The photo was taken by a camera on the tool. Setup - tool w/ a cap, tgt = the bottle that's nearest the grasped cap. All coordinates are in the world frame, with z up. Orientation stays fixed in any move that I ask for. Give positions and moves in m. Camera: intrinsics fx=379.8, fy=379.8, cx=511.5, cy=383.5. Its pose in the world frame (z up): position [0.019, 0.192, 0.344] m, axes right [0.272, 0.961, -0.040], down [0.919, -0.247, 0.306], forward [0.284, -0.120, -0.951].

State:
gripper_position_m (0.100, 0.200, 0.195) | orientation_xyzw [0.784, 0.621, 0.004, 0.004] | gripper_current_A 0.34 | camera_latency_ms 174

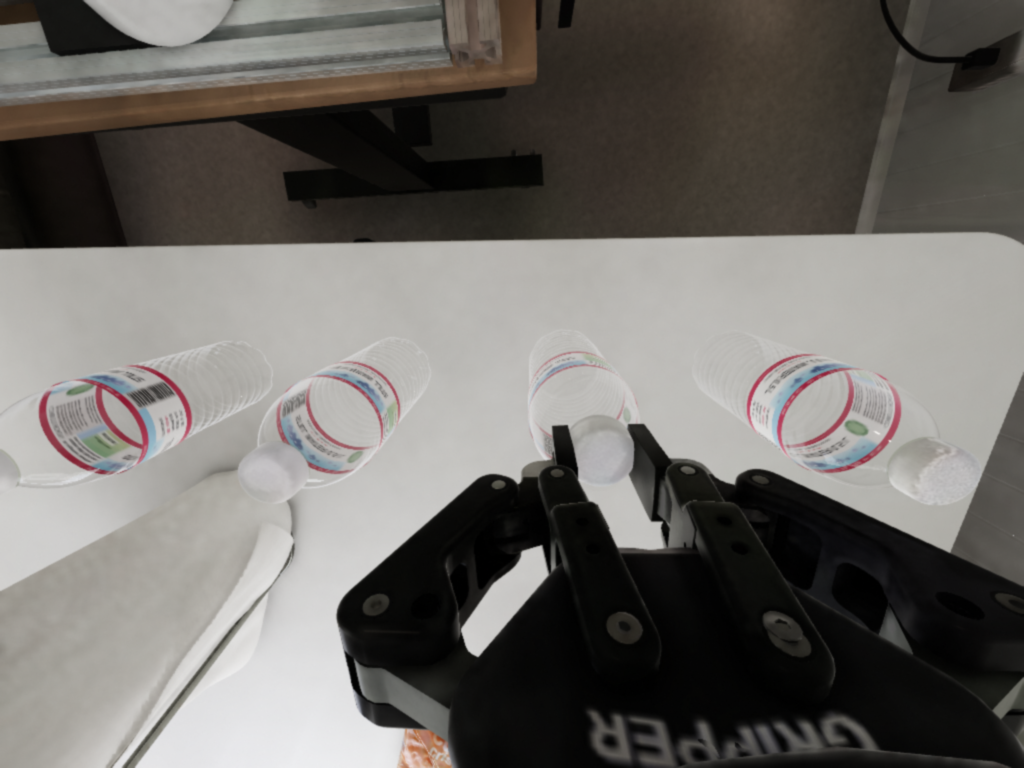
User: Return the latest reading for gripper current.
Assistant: 0.34 A
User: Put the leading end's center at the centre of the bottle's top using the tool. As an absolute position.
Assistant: (0.113, 0.199, 0.193)
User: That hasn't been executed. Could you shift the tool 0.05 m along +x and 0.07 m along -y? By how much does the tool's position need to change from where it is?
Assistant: (0.050, -0.070, 0.000)
